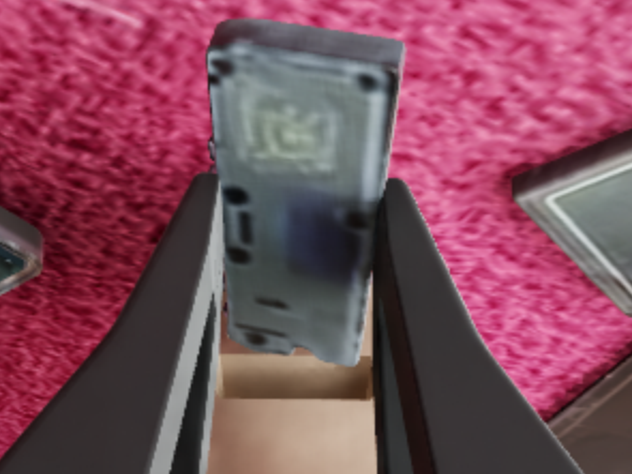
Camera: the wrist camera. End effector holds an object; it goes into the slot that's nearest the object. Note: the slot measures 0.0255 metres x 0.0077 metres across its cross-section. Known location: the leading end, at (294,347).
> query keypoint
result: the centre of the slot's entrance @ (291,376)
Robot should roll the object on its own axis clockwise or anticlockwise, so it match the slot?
anticlockwise
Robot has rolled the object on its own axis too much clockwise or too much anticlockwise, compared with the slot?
clockwise
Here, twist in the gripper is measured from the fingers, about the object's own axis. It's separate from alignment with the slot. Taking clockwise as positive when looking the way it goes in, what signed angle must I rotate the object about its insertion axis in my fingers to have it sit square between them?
-11.4°
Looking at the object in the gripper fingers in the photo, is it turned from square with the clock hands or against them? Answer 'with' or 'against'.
with
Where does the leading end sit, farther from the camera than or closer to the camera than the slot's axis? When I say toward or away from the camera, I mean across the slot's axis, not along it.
farther
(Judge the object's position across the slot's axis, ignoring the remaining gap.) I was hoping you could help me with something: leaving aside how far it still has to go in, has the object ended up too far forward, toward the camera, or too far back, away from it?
back
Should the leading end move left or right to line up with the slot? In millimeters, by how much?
0 mm
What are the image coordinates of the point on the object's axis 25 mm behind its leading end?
(295,255)
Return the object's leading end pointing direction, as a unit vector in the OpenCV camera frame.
[0.02, 0.65, 0.76]
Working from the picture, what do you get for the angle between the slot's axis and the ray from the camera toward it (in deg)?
28.0
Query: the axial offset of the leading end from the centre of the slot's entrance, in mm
4
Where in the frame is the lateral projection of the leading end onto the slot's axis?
(291,364)
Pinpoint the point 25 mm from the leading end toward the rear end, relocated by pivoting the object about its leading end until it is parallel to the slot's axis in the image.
(294,257)
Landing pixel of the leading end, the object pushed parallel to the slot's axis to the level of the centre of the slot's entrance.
(294,360)
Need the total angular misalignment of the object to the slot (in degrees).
0.9
